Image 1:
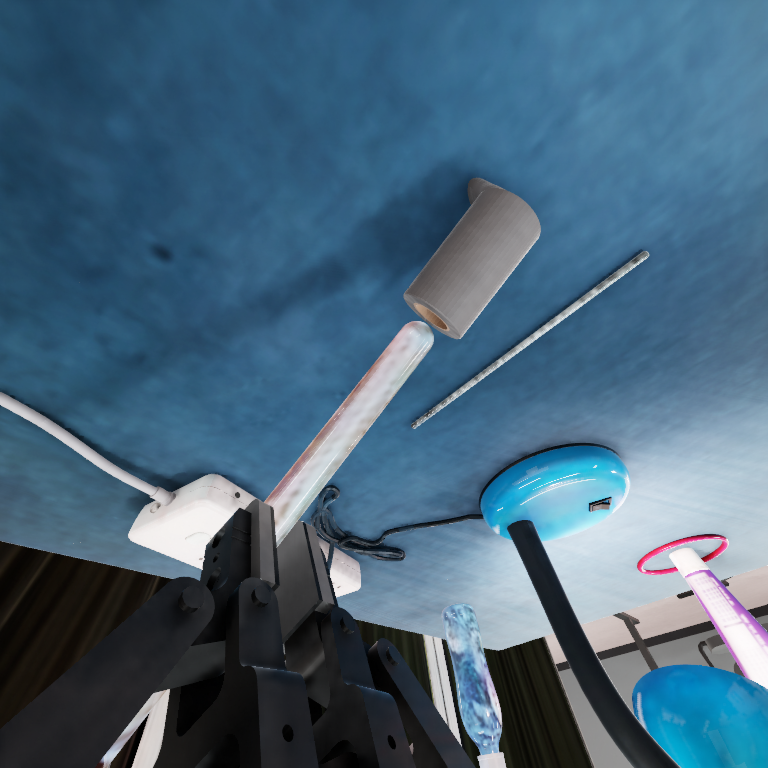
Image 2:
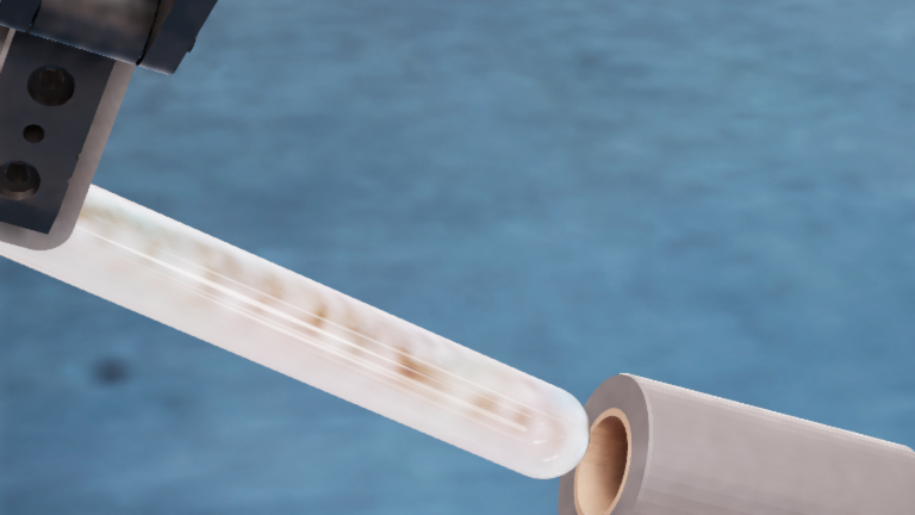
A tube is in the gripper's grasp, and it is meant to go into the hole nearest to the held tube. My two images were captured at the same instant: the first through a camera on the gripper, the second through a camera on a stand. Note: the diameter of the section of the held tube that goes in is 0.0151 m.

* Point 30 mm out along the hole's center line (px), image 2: (437, 426)
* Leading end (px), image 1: (426, 325)
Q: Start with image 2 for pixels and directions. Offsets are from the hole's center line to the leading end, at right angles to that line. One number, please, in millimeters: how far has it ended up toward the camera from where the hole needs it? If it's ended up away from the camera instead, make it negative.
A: +1 mm
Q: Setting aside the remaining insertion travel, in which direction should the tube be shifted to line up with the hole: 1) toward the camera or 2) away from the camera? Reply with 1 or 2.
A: 2
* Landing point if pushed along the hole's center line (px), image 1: (432, 317)
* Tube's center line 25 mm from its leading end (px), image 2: (451, 392)
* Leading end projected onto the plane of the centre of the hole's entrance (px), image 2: (606, 454)
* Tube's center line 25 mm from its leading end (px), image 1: (391, 370)
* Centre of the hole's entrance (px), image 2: (602, 466)
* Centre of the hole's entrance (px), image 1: (431, 317)
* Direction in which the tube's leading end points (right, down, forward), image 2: [0.85, 0.38, 0.35]
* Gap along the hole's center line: 4 mm
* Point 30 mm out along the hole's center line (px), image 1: (389, 371)
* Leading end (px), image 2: (582, 448)
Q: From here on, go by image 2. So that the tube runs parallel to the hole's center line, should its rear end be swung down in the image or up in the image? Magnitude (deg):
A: 8° down
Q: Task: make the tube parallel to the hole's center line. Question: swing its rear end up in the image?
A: No
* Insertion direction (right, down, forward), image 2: [0.90, 0.24, 0.36]
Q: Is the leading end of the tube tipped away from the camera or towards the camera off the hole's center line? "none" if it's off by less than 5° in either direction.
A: none
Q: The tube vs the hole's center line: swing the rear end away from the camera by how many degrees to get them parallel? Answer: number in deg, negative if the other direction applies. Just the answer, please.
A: 0
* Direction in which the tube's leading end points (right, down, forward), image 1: [0.61, -0.78, 0.12]
